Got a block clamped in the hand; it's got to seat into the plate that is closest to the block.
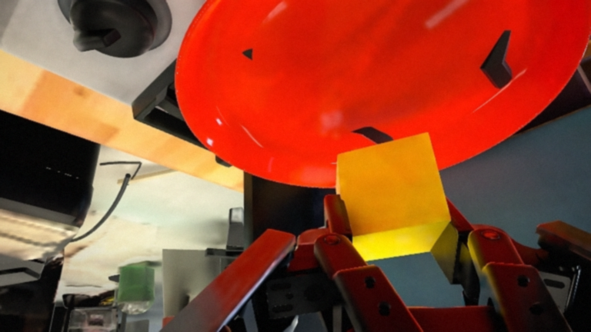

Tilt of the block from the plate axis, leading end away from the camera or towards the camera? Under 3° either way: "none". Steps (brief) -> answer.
Leading end at (377, 162)
30 mm back along its center line: (386, 221)
If it were straight, that would be at (388, 224)
The difference has a component of 2.6 px towards the camera
At about 0.8 px/mm, that's 2.6 / 0.8 = 3.2 mm
Its back end leans asin(3.2 / 30) = 6° that way, so its leading end points away from the camera
So: Away

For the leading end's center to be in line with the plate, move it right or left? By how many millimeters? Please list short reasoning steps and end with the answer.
Leading end at (377, 162), plate at (370, 106)
Gap along the axis ≈ 30.1 mm
Pushed straight in, it lands at (367, 109)
Its miss has a component of 2.9 px left
Scale that way ≈ 2.09 px/mm
Offset = 2.9 / 2.09 = 1.4 mm
So: Right, 1.4 mm

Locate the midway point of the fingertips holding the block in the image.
(381, 211)

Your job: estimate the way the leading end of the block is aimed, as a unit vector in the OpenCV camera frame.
[-0.01, -0.82, 0.57]
